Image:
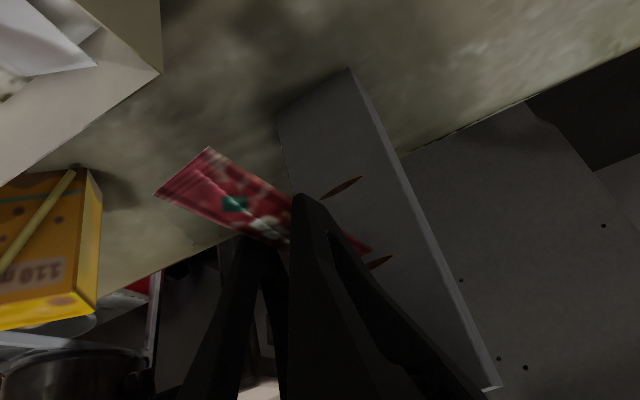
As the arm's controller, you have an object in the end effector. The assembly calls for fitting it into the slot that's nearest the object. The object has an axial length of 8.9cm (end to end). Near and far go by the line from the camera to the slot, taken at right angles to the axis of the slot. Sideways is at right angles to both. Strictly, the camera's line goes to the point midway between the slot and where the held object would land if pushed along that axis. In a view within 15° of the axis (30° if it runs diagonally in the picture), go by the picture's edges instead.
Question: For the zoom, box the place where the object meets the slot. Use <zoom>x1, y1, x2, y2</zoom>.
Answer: <zoom>190, 150, 440, 400</zoom>
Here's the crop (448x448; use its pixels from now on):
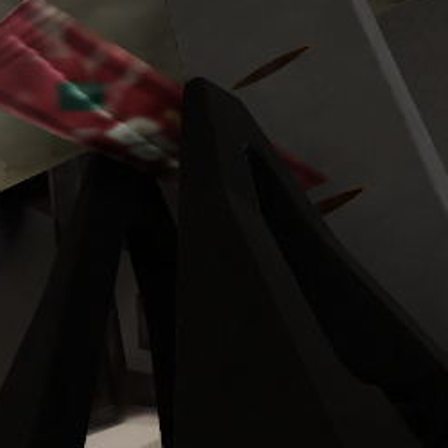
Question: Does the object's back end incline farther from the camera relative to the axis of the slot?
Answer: yes
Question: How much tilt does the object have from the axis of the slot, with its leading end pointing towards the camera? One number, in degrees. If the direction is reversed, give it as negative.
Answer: 6
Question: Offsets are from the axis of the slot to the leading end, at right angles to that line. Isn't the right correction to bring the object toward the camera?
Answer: Yes
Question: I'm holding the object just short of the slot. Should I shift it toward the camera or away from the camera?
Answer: I should shift it toward the camera.
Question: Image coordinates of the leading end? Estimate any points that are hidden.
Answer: [289, 199]
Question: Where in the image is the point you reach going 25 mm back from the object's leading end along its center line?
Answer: [227, 167]
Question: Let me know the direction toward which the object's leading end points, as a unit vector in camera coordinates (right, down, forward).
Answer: [0.58, 0.38, 0.72]
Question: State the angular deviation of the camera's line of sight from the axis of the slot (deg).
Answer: 28
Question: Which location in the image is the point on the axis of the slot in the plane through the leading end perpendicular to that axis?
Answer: [298, 201]
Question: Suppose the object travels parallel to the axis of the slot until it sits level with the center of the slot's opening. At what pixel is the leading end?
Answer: [307, 209]
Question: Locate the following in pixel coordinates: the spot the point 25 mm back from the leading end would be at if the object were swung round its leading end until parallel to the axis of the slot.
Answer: [235, 170]
